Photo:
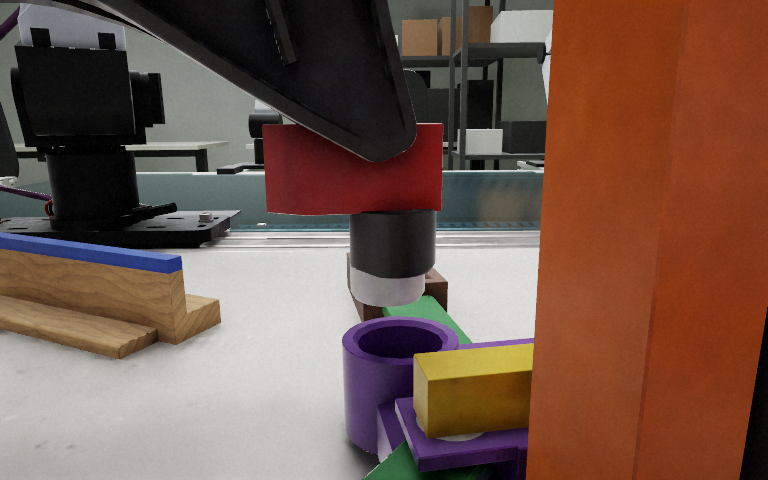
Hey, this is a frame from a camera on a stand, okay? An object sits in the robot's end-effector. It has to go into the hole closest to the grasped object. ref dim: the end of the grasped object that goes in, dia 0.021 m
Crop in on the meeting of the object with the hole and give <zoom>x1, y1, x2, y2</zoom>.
<zoom>220, 50, 560, 390</zoom>
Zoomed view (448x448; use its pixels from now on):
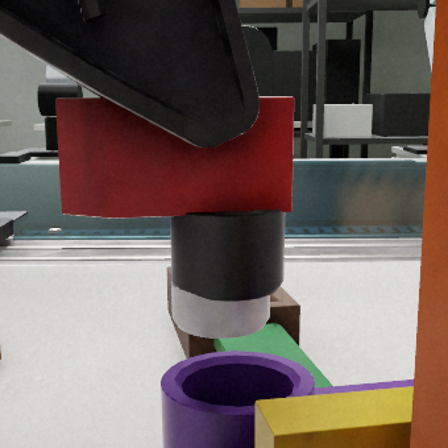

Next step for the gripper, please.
Move the object 3.6 mm to the right. Then push it straight in.
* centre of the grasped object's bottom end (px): (220, 323)
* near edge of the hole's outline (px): (238, 405)
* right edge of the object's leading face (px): (268, 323)
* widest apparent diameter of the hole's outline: 119 px
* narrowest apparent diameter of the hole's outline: 48 px
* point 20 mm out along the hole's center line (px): (237, 291)
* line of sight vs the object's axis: 71 degrees
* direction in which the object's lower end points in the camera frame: [0.01, 0.97, 0.23]
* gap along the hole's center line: 13.0 mm
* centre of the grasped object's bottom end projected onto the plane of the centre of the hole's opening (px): (221, 379)
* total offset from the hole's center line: 3.7 mm
